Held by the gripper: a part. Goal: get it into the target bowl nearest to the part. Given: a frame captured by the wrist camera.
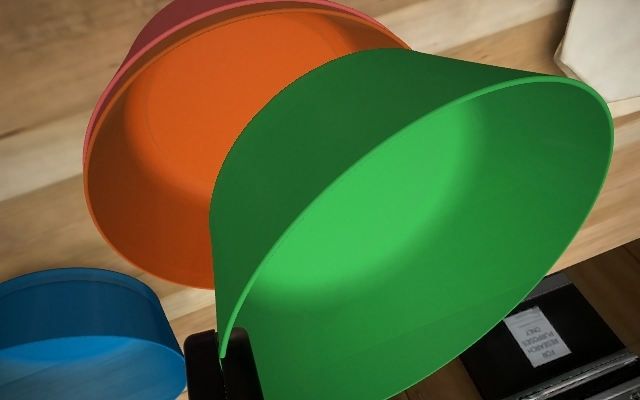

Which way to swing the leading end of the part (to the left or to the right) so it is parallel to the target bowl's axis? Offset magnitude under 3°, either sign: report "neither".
right
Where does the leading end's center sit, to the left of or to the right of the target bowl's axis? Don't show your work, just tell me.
right
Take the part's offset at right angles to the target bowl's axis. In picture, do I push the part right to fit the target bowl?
No
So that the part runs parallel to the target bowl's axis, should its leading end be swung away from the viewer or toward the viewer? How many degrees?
toward, 1°
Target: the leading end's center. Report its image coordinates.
(347, 186)
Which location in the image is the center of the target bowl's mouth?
(281, 184)
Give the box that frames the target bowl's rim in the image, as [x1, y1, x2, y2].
[89, 12, 434, 286]
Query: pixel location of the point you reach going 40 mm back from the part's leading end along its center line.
(419, 268)
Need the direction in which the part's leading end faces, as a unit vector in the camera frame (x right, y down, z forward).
[-0.47, -0.60, 0.65]
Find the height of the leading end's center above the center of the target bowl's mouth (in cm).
0.85 cm
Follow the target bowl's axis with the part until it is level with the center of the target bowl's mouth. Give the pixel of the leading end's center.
(338, 170)
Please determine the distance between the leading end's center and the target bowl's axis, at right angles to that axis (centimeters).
2.08 cm
